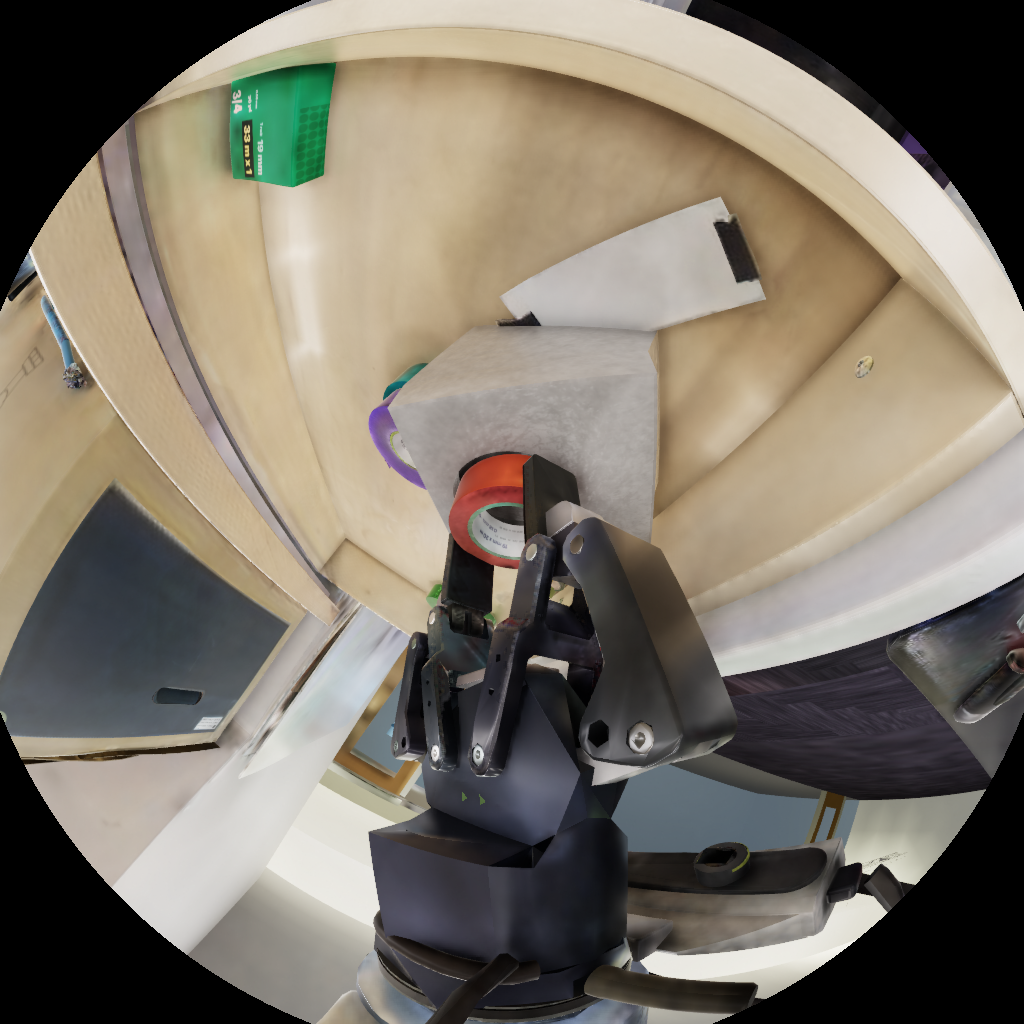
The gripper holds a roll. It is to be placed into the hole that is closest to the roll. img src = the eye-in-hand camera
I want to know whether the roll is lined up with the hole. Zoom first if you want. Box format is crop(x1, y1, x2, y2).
crop(410, 370, 660, 620)
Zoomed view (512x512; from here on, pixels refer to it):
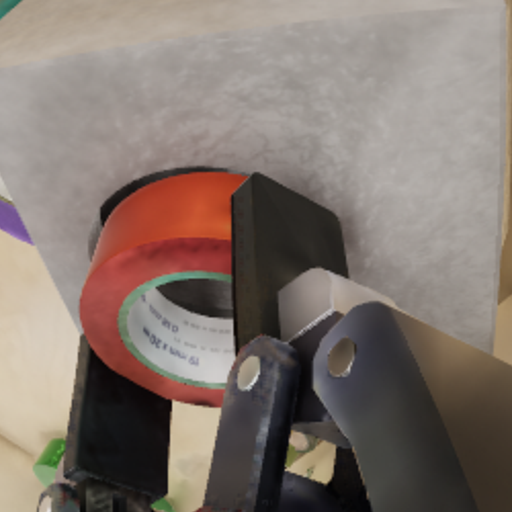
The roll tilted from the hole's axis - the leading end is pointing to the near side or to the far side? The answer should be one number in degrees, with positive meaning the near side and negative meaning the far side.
+0.1
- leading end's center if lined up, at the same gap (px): (208, 267)
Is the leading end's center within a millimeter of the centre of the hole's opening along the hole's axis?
yes
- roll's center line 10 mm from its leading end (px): (214, 302)
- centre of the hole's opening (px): (209, 265)
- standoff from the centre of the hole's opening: 1 mm
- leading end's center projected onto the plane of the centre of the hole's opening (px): (220, 264)
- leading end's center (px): (219, 267)
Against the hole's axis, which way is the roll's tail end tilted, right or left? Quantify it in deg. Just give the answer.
0.5 degrees right
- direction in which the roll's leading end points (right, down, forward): [0.12, -0.73, 0.67]
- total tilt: 0.5 degrees
